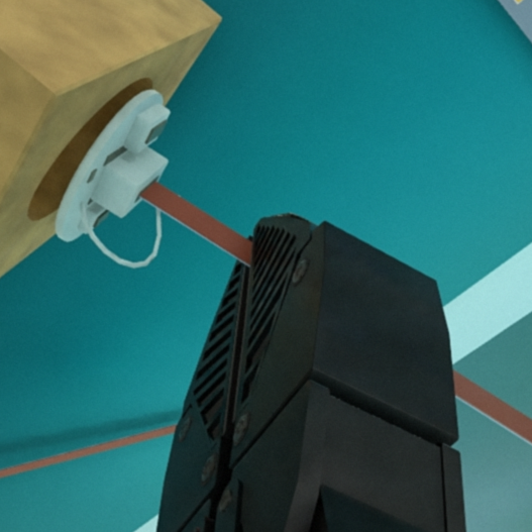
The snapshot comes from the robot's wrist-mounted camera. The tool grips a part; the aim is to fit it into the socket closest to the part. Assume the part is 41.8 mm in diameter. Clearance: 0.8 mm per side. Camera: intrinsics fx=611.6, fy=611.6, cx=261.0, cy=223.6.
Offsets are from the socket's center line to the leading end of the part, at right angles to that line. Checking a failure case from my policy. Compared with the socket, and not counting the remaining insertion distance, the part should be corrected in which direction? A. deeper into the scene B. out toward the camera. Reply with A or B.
B

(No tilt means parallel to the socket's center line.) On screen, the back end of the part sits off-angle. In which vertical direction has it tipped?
Up

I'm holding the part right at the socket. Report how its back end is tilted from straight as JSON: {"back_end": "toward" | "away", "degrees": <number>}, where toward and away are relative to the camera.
{"back_end": "toward", "degrees": 3}
